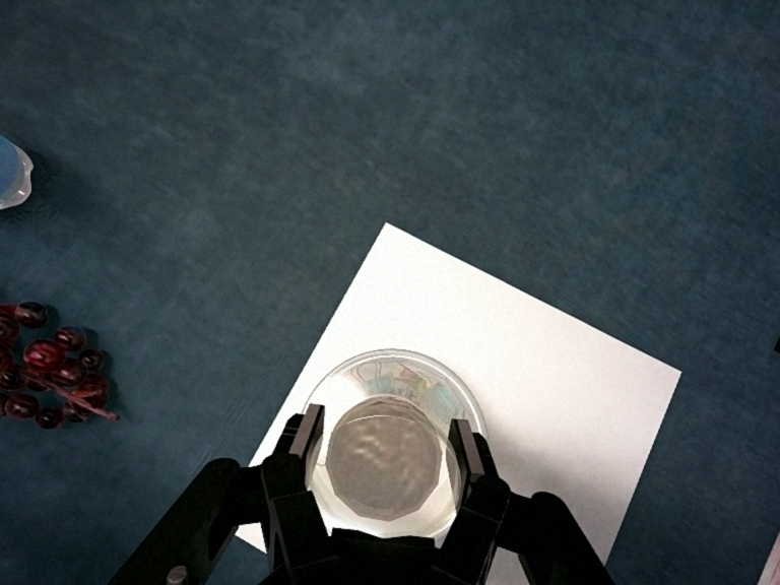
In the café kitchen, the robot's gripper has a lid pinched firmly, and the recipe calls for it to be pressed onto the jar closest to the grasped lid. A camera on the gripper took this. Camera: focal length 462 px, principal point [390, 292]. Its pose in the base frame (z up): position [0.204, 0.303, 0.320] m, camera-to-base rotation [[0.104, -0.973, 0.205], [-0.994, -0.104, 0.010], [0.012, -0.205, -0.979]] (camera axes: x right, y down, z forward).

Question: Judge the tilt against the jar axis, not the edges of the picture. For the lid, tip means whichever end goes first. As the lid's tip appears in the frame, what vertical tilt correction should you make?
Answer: Tip tilted down
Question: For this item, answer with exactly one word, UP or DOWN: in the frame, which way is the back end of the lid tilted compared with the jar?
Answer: DOWN
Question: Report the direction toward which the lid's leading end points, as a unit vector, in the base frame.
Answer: [0.39, 0.02, -0.92]
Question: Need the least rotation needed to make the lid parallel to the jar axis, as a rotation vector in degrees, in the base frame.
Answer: [-1, 23, 0]
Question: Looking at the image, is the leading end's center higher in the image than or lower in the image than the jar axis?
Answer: lower
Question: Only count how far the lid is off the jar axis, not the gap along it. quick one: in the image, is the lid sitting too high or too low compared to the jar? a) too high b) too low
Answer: b
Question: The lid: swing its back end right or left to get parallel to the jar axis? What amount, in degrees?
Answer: right, 1 degree
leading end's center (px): [383, 474]
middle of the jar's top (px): [384, 458]
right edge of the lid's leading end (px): [458, 474]
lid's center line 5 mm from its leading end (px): [383, 481]
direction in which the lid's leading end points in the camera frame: [0.00, -0.19, 0.98]
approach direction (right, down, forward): [-0.01, 0.20, 0.98]
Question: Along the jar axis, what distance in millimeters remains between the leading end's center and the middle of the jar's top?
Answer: Unclear from nearly end-on: roughly 11 to 34 mm. A side view would settle it.
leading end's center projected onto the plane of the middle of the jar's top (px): [383, 464]
